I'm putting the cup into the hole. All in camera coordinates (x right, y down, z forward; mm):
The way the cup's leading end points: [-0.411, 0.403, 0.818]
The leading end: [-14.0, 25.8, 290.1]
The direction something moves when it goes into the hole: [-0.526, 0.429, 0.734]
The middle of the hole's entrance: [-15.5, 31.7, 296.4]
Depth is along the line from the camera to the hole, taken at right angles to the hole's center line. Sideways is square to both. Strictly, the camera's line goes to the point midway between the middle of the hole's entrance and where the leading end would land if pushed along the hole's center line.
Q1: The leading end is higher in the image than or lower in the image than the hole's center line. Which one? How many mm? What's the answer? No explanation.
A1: Higher, 4 mm
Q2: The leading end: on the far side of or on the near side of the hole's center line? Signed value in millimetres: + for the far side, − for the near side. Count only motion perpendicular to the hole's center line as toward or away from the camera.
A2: -1
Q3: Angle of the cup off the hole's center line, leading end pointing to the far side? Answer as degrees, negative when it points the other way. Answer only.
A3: 8
